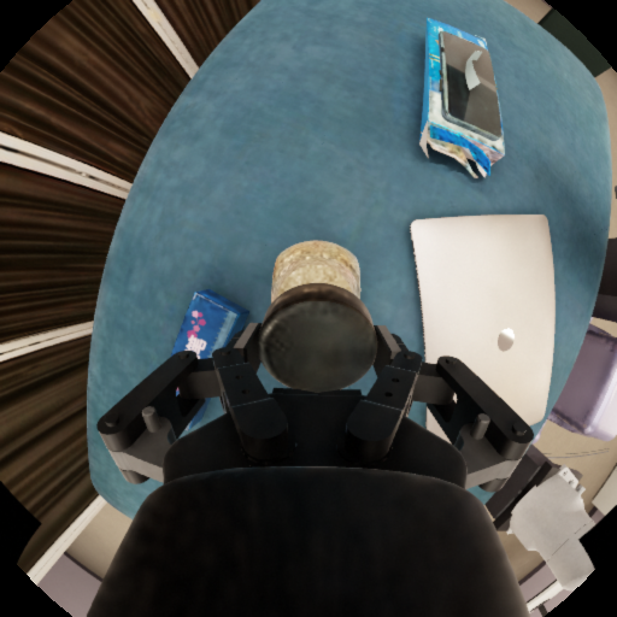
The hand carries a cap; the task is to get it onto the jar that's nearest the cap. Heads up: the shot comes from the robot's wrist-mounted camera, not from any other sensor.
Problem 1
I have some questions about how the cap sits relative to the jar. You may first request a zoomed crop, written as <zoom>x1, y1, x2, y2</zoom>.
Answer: <zoom>200, 250, 410, 460</zoom>
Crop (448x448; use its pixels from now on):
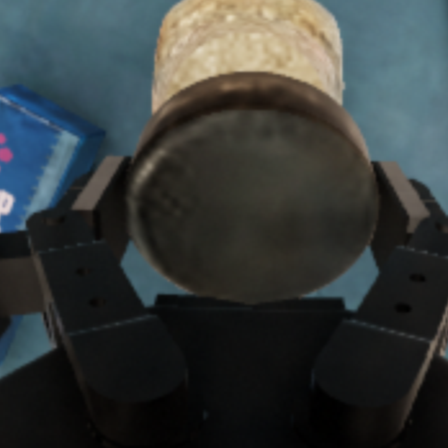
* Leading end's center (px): (251, 177)
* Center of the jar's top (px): (246, 114)
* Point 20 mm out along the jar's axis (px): (245, 122)
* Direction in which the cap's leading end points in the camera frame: [0.04, -0.50, 0.86]

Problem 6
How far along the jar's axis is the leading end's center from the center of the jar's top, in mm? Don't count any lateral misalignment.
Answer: Can't tell exactly from nearly end-on: probably 19 to 39 mm. A side view would help.
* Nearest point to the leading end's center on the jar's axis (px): (244, 128)
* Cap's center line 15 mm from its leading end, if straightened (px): (250, 190)
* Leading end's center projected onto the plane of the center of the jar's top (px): (252, 156)

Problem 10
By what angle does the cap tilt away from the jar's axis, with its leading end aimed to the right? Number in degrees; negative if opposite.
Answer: 0

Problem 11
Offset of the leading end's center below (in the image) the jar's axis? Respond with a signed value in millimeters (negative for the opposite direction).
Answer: +13.9

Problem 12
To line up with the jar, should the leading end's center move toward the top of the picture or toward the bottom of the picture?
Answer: Up

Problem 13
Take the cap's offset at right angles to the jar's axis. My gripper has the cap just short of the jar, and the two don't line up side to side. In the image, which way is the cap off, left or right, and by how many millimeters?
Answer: Right, 2.0 mm

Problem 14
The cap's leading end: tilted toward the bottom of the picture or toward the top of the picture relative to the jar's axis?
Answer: Up

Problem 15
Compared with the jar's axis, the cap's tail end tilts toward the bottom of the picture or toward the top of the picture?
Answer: Down
